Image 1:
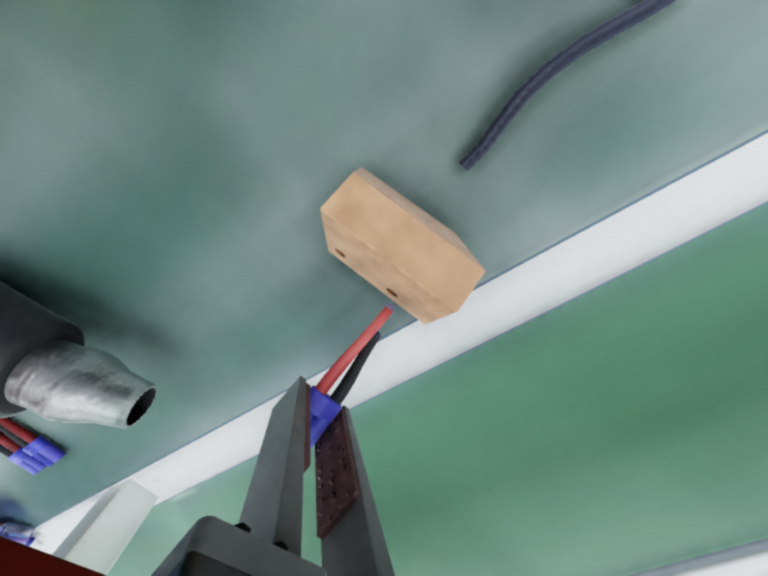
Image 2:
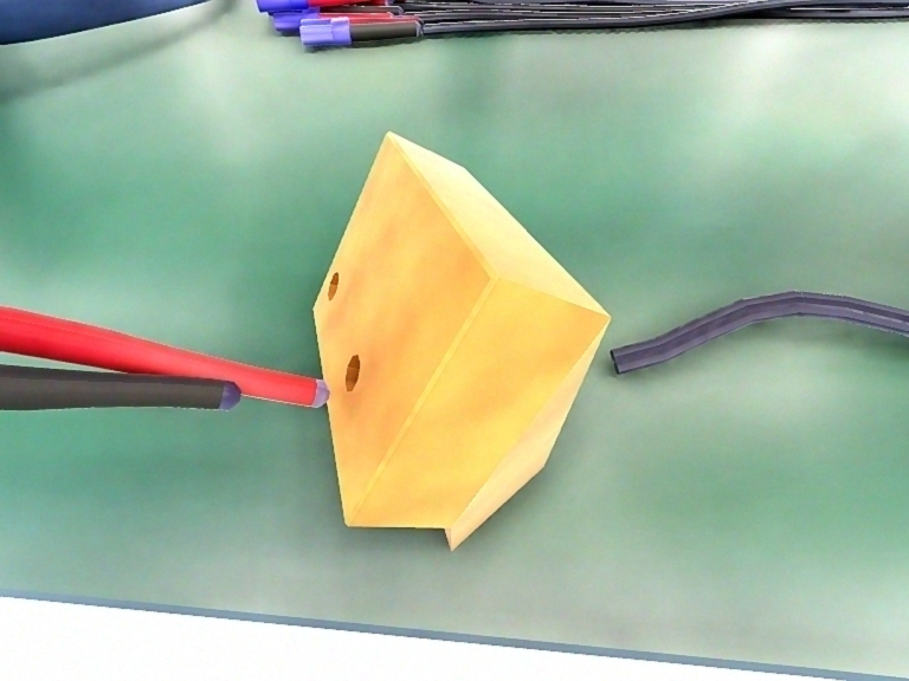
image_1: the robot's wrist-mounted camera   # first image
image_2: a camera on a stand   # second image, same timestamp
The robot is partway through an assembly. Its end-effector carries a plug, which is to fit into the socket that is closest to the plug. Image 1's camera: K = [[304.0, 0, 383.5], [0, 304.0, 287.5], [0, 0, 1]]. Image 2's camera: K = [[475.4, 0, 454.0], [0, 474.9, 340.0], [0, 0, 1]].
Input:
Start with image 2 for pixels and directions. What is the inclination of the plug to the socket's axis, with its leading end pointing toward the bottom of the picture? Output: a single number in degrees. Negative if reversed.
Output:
-1
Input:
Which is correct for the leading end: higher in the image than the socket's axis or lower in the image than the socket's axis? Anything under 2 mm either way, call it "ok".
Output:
lower
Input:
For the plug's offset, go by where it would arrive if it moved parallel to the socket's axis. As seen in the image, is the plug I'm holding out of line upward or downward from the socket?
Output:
downward
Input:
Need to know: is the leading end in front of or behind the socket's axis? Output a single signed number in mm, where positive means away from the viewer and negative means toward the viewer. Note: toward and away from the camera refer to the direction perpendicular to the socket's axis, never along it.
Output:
-1.0
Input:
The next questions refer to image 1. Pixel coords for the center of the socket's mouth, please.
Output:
(392, 292)
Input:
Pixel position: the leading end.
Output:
(392, 304)
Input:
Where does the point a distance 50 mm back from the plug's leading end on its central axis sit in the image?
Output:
(330, 387)
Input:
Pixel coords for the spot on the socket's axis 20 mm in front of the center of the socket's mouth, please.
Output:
(367, 324)
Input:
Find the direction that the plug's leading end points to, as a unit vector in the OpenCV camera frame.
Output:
[0.59, -0.78, 0.21]
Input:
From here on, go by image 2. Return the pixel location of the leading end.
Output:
(328, 395)
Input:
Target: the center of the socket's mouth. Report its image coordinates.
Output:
(352, 373)
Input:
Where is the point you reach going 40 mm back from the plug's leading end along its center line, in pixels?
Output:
(56, 357)
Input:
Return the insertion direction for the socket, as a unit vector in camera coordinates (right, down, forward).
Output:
[0.83, 0.22, 0.51]
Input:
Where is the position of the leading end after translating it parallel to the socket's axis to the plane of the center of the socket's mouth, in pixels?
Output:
(349, 398)
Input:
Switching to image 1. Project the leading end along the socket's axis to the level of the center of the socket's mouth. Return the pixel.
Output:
(397, 298)
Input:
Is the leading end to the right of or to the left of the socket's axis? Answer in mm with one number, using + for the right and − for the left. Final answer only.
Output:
3.8
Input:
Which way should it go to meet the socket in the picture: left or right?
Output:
Left
